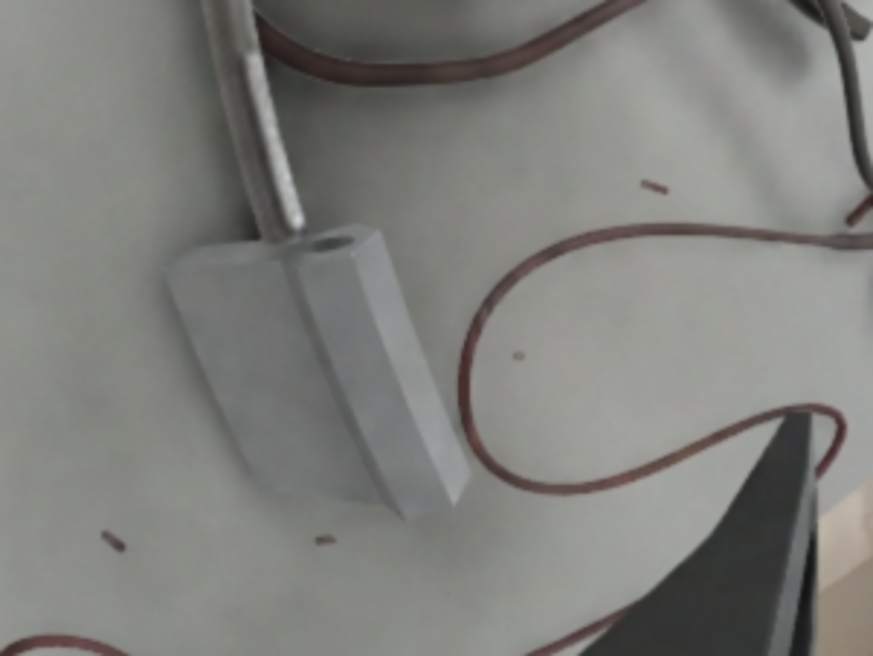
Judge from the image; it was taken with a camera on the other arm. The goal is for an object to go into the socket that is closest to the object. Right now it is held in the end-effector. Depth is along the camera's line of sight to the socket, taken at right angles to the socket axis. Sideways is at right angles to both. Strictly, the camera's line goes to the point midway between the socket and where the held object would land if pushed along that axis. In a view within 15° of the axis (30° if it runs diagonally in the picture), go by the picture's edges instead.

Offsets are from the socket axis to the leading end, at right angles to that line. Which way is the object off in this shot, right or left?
It's off to the left.
